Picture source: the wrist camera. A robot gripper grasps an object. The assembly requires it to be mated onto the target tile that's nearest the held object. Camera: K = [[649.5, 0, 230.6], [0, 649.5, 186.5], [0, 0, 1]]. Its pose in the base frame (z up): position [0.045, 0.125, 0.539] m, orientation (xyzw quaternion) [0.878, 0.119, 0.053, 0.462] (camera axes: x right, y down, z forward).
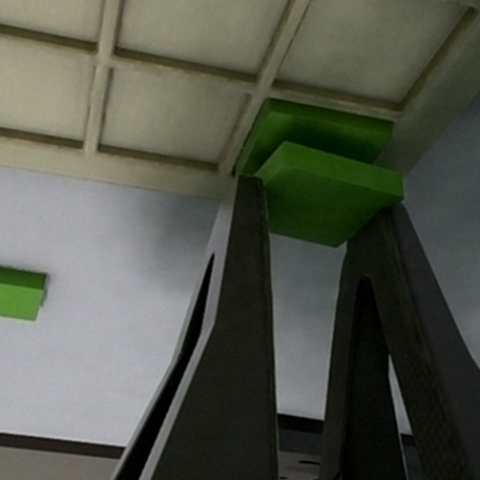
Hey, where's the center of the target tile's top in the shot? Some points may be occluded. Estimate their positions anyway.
(309, 162)
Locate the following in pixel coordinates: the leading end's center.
(312, 187)
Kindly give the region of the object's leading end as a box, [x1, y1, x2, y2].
[230, 139, 404, 226]
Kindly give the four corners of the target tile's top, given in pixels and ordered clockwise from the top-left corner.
(269, 111), (395, 135), (343, 204), (233, 186)
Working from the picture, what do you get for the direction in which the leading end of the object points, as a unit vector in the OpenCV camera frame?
[0.05, -0.86, 0.50]
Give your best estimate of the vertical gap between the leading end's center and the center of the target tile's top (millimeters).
6 mm
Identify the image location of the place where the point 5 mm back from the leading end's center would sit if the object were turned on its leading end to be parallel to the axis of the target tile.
(314, 209)
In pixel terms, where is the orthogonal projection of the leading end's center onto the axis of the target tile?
(311, 188)
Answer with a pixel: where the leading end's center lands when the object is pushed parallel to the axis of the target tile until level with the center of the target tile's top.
(311, 162)
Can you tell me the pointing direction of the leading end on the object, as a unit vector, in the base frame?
[0.01, 0.08, -1.00]
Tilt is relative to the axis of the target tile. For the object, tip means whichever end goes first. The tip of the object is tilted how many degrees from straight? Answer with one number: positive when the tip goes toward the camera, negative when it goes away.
+4.0°
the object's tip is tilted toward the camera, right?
yes
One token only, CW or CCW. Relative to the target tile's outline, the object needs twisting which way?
CCW
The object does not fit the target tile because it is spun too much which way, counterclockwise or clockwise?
clockwise
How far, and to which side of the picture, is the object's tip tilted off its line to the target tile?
2.4° to the right
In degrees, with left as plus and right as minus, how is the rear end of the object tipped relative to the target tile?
+2.4°
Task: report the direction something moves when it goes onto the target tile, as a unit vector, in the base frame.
[0.00, 0.00, -1.00]
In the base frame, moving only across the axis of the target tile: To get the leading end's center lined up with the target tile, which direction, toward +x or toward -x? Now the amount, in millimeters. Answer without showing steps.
0 mm
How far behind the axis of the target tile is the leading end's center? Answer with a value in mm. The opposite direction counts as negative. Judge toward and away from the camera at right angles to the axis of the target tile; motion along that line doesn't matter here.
0
